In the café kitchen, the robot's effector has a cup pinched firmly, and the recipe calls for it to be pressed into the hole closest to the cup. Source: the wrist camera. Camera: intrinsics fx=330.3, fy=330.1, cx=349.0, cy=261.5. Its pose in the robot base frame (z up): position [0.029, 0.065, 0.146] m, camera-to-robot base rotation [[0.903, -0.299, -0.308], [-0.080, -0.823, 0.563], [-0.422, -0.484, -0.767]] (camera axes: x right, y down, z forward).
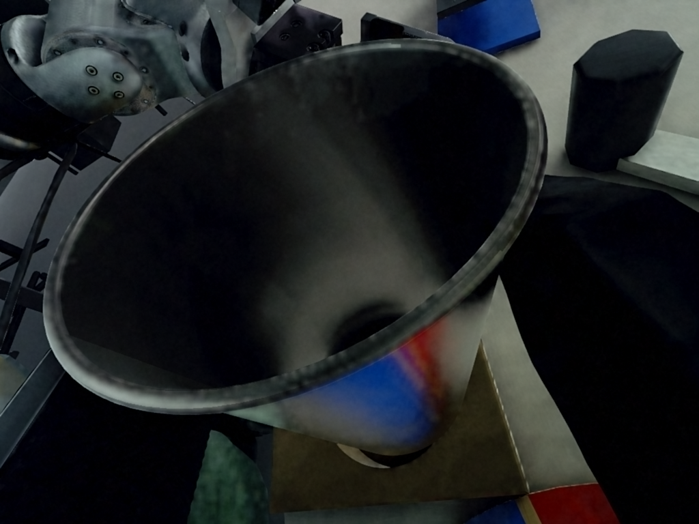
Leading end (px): (390, 374)
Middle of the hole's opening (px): (380, 388)
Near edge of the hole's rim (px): (443, 427)
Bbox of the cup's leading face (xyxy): [323, 312, 465, 456]
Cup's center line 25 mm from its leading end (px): (372, 341)
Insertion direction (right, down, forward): [0.42, 0.48, 0.77]
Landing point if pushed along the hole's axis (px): (409, 387)
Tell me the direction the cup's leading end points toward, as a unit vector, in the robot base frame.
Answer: [-0.16, -0.09, -0.98]
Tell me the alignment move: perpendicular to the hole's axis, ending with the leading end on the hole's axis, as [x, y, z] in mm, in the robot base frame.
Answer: [-11.0, 1.8, 0.0]
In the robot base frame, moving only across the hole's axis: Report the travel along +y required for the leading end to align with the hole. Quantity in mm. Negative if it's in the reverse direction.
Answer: 2
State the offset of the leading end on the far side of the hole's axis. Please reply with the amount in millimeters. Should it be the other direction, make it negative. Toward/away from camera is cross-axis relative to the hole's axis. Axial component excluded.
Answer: -10
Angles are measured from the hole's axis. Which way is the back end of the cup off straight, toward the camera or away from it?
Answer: Toward the camera, by 4°.
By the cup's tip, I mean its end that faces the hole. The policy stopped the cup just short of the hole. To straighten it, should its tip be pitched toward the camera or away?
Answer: Its tip should be pitched toward the camera.
